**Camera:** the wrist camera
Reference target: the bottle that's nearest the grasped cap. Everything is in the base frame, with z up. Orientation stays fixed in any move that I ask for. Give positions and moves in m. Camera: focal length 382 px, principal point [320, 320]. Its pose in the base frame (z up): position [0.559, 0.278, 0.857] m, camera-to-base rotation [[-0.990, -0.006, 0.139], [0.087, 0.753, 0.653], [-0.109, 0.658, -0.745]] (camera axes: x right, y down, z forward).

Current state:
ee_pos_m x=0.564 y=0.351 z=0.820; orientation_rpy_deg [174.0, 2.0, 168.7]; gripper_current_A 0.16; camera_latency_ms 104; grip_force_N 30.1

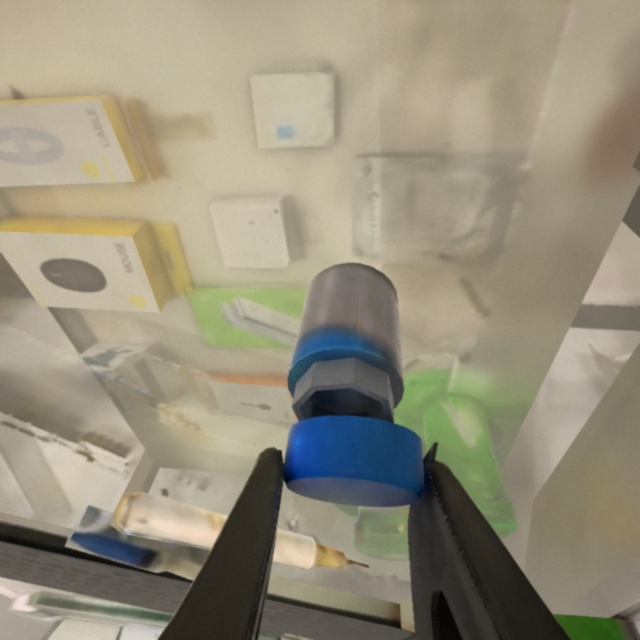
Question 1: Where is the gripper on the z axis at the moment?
0.820 m
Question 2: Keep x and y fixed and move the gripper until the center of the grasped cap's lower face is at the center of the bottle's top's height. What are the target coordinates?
x=0.564 y=0.351 z=0.816
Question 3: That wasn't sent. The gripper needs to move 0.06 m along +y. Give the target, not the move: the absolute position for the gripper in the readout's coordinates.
x=0.564 y=0.411 z=0.820
